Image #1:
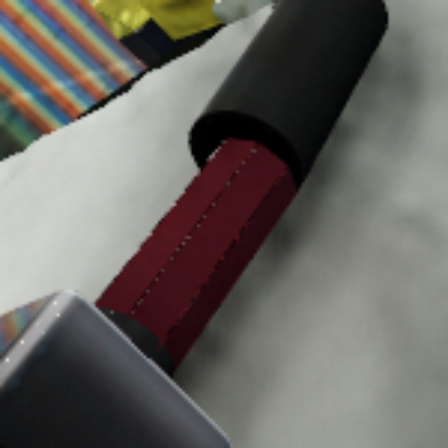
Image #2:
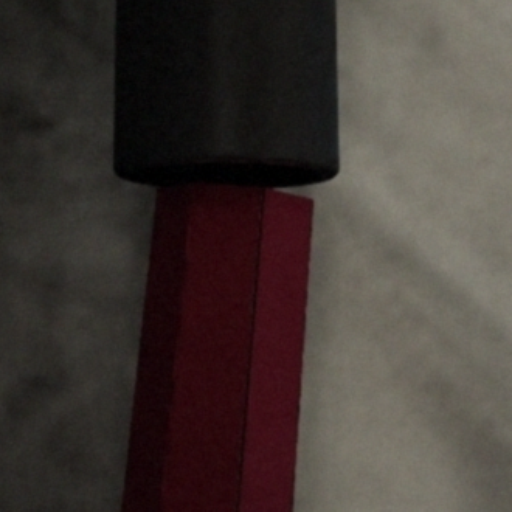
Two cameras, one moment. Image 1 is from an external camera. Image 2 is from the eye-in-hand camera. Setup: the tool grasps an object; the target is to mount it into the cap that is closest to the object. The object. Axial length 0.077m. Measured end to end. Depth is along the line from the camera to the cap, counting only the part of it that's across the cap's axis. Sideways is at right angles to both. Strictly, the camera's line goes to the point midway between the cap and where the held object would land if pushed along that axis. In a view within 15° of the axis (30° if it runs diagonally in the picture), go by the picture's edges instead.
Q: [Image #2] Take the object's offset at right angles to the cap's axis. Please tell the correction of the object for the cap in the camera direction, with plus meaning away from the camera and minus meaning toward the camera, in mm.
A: -2.0 mm
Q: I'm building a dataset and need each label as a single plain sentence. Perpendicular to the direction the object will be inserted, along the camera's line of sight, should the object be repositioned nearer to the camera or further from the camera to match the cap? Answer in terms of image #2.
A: It should be repositioned nearer to the camera.
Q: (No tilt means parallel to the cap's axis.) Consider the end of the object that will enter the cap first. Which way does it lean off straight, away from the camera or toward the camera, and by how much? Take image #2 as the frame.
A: Away from the camera, 4°
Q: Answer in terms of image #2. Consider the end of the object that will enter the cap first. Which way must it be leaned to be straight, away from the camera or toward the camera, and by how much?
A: Toward the camera, 4°
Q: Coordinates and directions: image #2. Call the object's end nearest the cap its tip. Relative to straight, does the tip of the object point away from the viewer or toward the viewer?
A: away
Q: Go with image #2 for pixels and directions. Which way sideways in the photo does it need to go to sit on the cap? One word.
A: left
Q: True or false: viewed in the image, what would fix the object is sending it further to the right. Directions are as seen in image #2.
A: False
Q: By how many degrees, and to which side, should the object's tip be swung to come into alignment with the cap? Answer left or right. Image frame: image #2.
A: 5 degrees, left
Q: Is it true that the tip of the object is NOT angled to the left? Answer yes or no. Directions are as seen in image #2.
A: yes
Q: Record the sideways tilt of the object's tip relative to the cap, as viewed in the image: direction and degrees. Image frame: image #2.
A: Right, 5°
